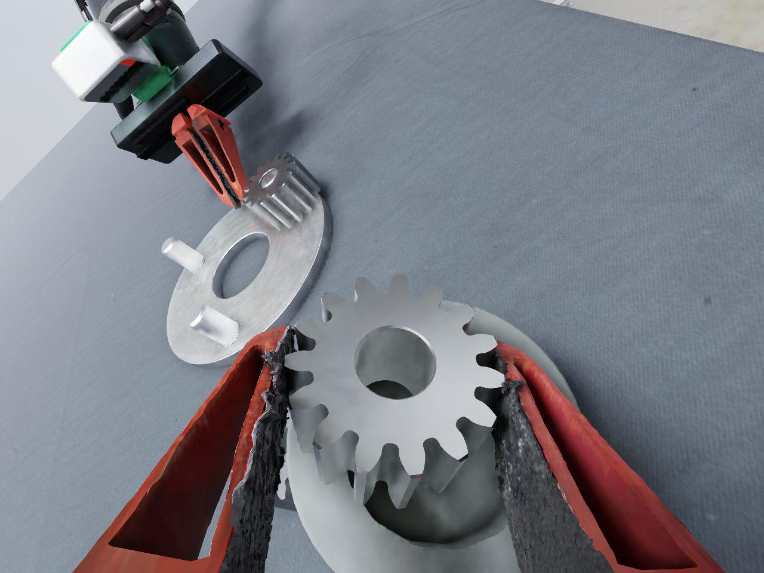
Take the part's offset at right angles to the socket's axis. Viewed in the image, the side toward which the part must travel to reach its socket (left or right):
Right
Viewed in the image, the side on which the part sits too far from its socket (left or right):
Left
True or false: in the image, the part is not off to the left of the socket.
False
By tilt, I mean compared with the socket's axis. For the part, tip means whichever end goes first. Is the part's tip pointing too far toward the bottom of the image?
Yes
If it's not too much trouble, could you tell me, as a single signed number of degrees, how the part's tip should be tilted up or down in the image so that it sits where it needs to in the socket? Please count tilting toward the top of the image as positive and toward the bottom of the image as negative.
+11.0°
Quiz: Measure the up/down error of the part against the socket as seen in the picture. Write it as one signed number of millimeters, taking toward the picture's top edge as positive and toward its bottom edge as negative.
+4.9 mm
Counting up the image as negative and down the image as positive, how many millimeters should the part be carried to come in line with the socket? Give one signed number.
+4.9 mm
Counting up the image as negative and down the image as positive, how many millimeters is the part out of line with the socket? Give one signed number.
-4.9 mm
